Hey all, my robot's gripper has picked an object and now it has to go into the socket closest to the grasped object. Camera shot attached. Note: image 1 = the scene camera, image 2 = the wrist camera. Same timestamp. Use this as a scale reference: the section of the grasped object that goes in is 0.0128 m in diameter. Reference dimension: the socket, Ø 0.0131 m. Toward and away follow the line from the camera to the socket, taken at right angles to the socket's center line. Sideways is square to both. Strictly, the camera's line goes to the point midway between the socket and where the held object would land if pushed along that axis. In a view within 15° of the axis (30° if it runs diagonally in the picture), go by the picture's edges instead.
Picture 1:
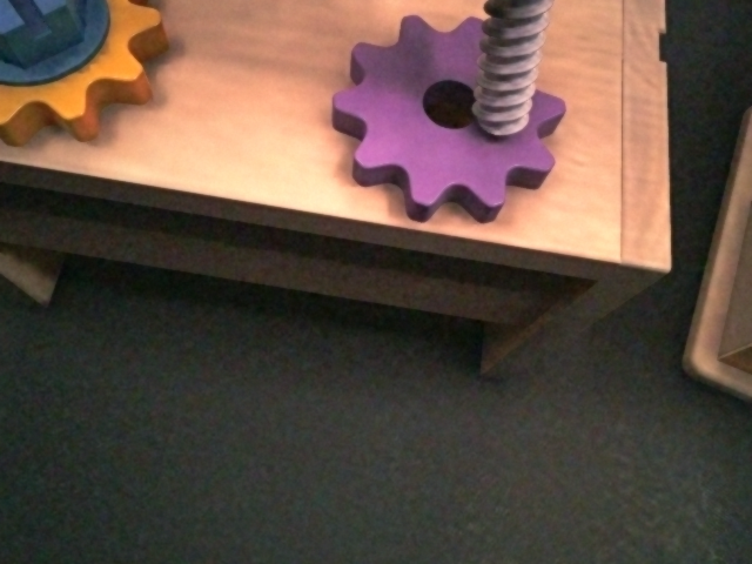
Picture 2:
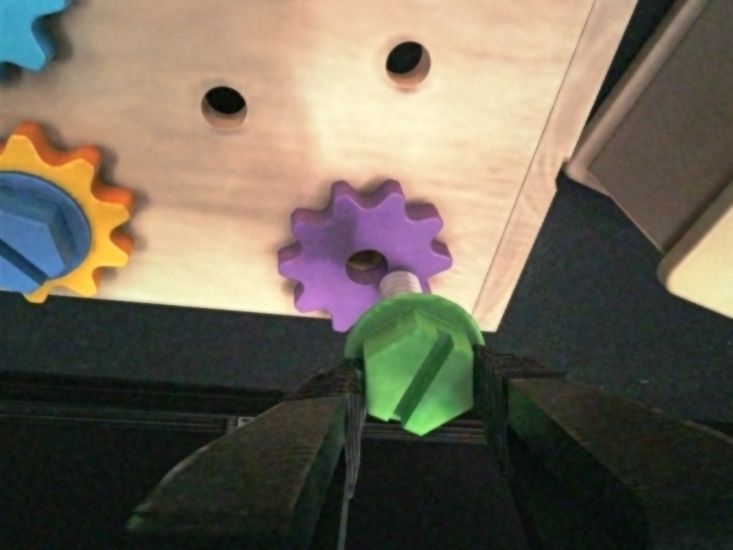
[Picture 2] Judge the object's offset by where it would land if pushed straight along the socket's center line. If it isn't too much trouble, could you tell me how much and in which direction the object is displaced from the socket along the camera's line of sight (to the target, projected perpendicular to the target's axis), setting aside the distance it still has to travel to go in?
8 mm away from the camera
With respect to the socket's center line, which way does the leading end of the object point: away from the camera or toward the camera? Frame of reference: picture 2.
away
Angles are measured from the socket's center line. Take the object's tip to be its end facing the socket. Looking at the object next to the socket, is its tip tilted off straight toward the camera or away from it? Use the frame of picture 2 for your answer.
Its tip is tilted off away from the camera.
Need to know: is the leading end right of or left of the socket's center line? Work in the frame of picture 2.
right
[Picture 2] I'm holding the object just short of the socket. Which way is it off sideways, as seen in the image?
Right.
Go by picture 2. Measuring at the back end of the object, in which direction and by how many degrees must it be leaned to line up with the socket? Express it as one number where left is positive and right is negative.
-2°
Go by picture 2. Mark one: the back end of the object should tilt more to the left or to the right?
right
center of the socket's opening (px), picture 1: [451, 103]
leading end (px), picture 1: [502, 119]
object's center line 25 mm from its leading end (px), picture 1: [520, 17]
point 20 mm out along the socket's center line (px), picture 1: [470, 42]
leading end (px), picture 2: [401, 285]
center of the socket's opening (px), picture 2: [366, 267]
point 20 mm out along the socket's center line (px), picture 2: [375, 308]
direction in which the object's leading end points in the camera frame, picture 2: [-0.03, -0.36, 0.93]
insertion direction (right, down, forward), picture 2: [-0.12, -0.58, 0.80]
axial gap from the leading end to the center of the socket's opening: 2 mm
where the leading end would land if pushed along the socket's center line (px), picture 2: [400, 281]
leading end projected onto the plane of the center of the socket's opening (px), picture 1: [500, 125]
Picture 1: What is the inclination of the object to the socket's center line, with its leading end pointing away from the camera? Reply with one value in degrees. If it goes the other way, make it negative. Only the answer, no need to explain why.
-12
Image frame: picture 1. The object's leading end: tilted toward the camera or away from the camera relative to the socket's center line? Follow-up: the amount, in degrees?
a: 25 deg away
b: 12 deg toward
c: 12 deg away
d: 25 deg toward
b
